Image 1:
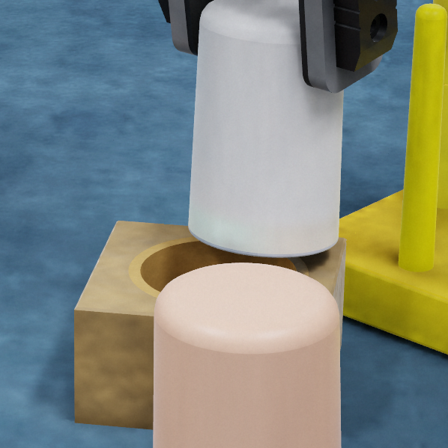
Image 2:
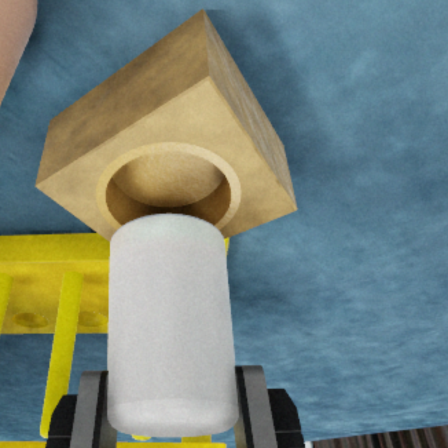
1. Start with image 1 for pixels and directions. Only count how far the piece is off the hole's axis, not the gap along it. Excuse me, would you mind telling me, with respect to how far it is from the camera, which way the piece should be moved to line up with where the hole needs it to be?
Nearer the camera
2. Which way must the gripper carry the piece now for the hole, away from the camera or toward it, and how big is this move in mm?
Toward the camera, 10.9 mm.
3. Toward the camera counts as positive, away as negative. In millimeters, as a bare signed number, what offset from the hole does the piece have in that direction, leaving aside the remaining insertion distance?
-10.9
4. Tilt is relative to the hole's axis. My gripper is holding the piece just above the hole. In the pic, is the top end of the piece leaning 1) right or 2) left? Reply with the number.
1
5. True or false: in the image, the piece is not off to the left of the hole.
True
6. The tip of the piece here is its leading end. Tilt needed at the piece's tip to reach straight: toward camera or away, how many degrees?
Away, 4.2°
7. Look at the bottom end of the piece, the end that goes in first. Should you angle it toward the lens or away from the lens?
away
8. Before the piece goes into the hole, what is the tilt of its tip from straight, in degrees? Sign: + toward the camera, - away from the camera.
+4.2°
